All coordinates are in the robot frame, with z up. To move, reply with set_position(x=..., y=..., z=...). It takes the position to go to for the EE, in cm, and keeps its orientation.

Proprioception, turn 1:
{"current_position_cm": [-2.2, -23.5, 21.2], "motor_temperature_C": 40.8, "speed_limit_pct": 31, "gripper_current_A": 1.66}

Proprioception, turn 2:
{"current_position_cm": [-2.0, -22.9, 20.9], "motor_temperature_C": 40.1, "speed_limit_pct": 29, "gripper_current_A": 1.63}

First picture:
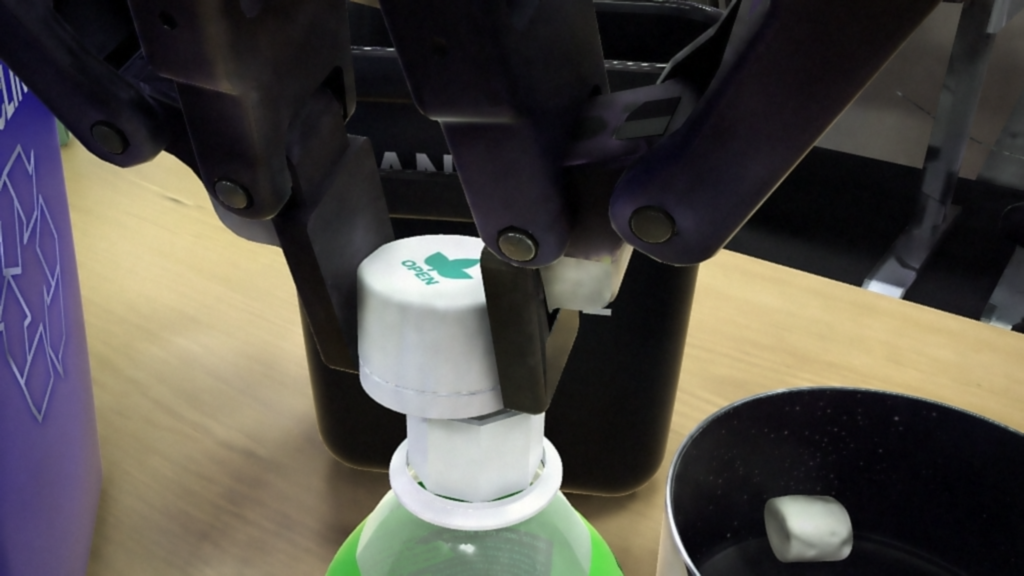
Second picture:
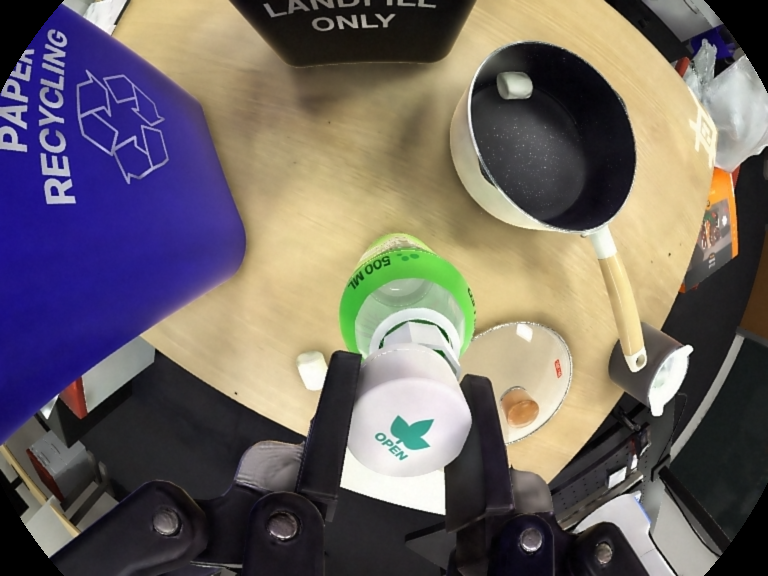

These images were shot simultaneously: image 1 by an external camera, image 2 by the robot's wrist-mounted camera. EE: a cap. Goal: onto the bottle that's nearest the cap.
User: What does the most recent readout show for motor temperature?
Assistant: 40.1 C
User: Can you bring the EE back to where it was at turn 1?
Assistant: set_position(x=-2.2, y=-23.5, z=21.2)
